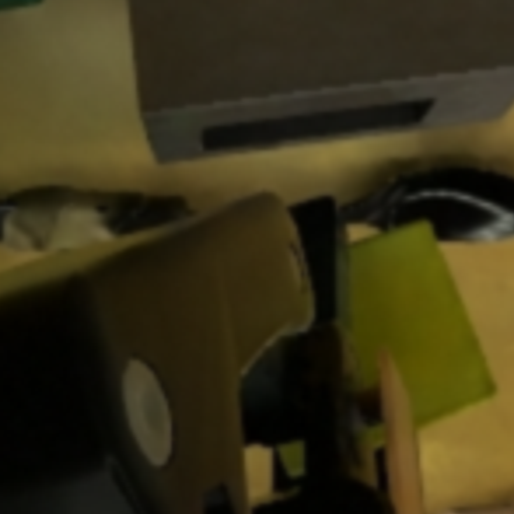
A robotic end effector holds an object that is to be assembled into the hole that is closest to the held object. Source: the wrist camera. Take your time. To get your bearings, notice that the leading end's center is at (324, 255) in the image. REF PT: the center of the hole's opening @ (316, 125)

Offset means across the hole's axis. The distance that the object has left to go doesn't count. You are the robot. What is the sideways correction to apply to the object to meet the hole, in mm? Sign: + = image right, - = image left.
+1.8 mm
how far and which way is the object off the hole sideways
1.8 mm left
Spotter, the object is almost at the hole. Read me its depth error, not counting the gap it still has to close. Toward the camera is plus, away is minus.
-3.3 mm
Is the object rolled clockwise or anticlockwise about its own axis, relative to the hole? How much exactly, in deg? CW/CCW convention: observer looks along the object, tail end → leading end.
anticlockwise, 10.1°
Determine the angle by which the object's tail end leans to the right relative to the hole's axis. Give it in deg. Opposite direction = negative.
11.8
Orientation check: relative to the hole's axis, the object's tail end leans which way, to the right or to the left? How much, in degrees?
right, 11.8°
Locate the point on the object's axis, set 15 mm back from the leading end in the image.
(360, 350)
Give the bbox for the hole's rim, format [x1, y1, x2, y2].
[198, 97, 437, 152]
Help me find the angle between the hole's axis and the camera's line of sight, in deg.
75.3°
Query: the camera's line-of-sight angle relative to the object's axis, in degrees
82.8°
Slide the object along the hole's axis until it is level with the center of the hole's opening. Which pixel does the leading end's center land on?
(304, 132)
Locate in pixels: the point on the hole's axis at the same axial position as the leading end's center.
(336, 250)
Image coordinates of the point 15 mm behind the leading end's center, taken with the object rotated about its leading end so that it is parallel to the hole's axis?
(340, 355)
